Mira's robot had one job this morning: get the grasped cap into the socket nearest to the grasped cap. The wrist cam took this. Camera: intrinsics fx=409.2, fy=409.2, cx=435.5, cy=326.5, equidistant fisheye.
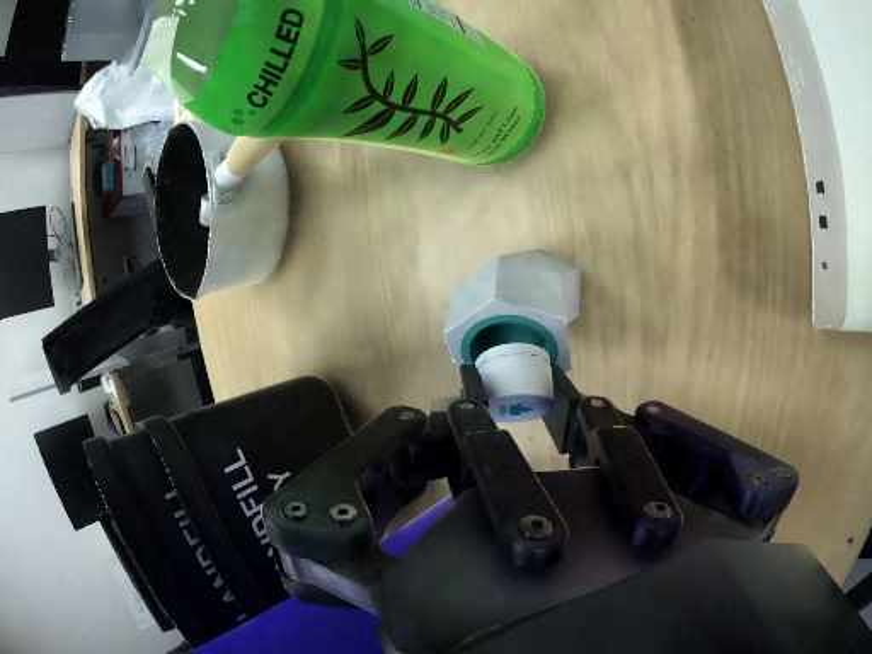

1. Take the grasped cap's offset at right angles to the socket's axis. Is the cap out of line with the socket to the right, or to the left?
right
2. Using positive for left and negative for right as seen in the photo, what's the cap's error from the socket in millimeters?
-1.6 mm
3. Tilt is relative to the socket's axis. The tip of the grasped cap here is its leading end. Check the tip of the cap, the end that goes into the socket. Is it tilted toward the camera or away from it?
Toward the camera
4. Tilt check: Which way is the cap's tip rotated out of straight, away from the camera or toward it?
The tip is rotated 16° toward the camera.
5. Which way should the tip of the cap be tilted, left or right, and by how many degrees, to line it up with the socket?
Right, 7 degrees
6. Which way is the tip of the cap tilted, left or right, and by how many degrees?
Left, 7 degrees
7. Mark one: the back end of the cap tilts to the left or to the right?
right
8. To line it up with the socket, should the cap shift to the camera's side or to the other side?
the other side
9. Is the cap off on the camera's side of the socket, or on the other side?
the camera's side
